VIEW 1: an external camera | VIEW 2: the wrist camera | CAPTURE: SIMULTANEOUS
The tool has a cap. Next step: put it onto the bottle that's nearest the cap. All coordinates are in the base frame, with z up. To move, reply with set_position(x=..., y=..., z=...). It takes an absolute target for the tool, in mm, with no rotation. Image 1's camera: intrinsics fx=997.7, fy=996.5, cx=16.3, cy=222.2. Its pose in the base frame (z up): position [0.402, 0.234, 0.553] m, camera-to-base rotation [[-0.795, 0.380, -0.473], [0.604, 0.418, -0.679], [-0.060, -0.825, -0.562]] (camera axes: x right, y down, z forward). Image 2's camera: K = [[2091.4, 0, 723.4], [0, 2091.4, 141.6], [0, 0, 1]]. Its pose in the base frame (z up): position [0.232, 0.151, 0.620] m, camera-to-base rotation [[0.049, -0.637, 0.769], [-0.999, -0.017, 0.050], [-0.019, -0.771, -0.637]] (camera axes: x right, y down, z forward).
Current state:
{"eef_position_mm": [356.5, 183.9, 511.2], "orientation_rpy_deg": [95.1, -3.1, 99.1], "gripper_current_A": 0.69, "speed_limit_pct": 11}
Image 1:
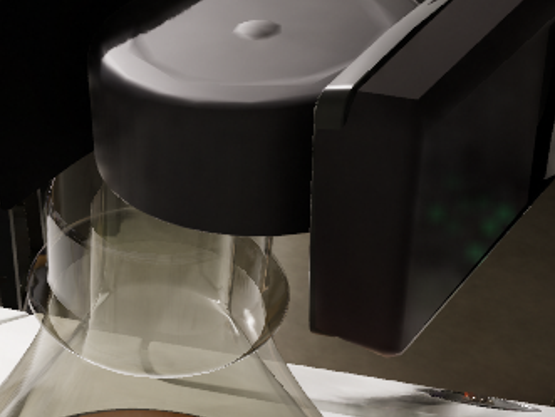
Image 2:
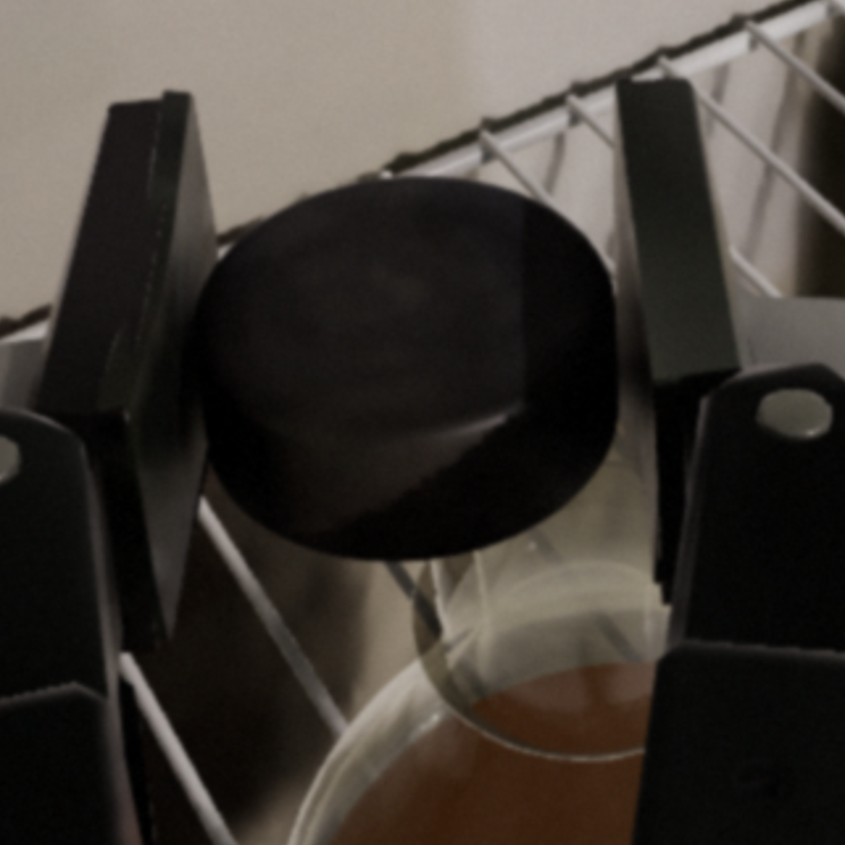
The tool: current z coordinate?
511.2 mm
